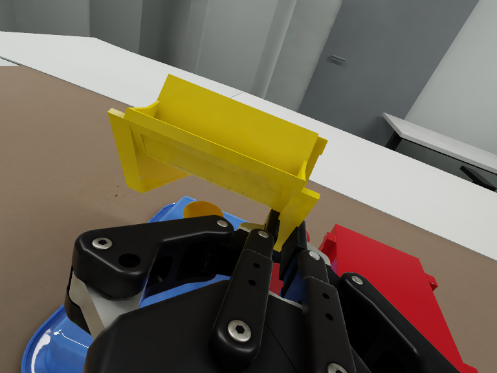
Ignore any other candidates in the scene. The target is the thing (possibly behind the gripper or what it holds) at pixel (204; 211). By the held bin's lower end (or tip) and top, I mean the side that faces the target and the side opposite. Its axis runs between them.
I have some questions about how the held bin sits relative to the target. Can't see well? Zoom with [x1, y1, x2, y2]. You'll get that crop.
[50, 80, 340, 370]
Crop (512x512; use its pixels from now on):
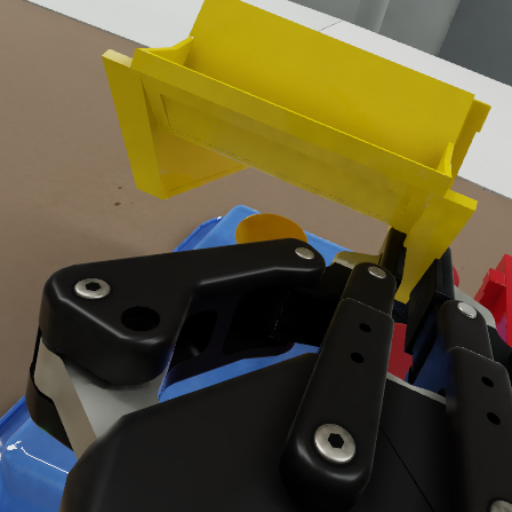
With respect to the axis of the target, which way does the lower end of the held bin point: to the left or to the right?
Left
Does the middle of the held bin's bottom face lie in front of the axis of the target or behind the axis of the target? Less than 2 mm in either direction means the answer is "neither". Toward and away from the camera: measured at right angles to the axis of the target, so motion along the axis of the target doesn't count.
neither
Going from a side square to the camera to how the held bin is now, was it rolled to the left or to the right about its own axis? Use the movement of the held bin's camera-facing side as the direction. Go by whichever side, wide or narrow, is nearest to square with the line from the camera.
Left
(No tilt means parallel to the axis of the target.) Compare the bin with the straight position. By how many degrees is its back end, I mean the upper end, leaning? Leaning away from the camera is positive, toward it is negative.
+18°
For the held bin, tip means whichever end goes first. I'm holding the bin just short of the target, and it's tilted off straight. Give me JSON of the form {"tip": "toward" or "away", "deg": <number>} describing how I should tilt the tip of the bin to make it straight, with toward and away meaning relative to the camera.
{"tip": "away", "deg": 18}
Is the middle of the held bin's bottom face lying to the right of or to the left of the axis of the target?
Right
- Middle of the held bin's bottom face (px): [309, 205]
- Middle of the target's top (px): [273, 232]
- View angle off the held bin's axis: 74°
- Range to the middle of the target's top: 25.6 cm
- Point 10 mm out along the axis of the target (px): [277, 218]
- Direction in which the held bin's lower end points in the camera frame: [-0.37, 0.91, 0.21]
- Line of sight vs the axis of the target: 52°
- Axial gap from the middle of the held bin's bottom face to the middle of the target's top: 24 mm
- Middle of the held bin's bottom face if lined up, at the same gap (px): [283, 197]
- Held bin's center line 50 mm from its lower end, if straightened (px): [336, 120]
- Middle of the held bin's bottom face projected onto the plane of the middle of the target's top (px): [298, 240]
